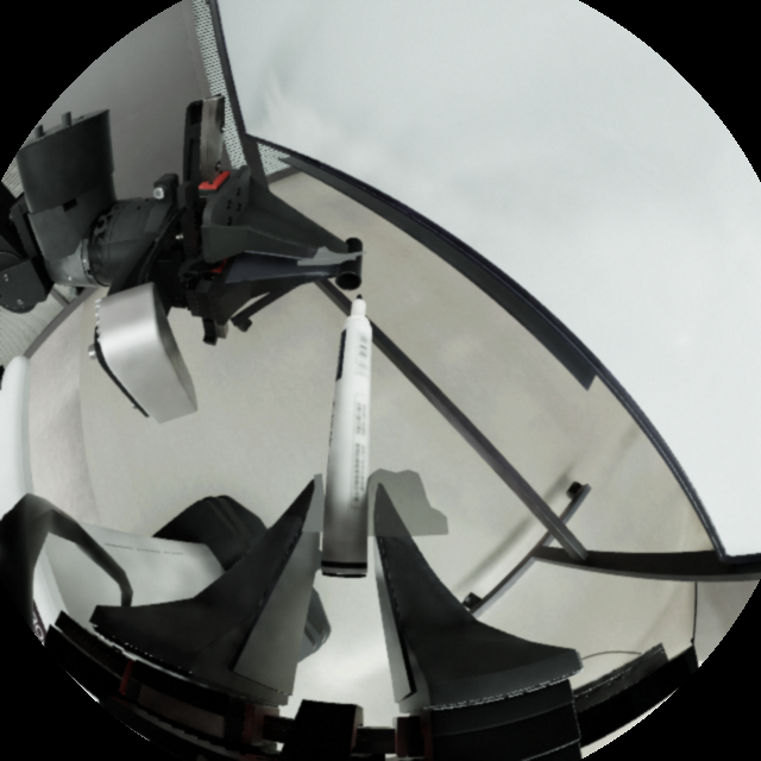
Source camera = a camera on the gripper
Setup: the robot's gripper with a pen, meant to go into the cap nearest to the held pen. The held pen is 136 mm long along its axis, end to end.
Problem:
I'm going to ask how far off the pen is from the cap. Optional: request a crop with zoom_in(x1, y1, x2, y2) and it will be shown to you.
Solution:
zoom_in(290, 230, 410, 350)
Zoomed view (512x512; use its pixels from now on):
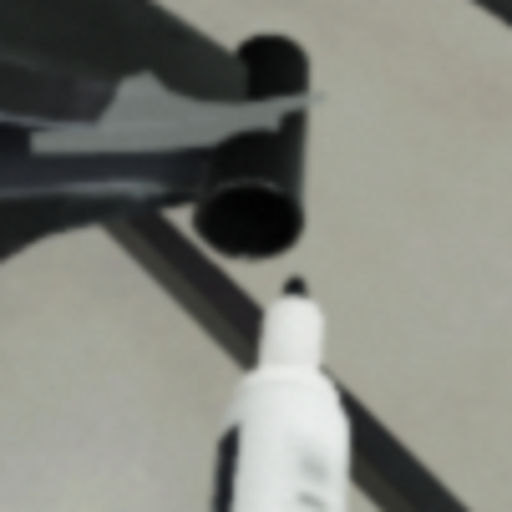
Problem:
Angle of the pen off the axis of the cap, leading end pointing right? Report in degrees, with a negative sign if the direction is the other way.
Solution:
0
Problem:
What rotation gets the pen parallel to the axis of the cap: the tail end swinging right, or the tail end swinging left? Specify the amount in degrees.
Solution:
0°
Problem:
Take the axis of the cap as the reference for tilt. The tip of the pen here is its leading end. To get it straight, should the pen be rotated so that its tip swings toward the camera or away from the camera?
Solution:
Toward the camera
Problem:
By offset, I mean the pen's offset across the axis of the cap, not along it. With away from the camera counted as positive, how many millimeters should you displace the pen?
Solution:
-6.6 mm
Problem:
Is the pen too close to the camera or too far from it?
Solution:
Too far
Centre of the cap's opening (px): [248, 222]
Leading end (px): [296, 278]
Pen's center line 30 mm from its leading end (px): [282, 446]
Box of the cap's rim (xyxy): [203, 187, 294, 255]
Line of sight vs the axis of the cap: 42°
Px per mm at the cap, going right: 7.8
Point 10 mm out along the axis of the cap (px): [242, 275]
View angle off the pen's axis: 40°
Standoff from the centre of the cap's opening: 2.8 mm
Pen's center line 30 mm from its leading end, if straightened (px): [282, 458]
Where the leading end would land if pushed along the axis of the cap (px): [297, 264]
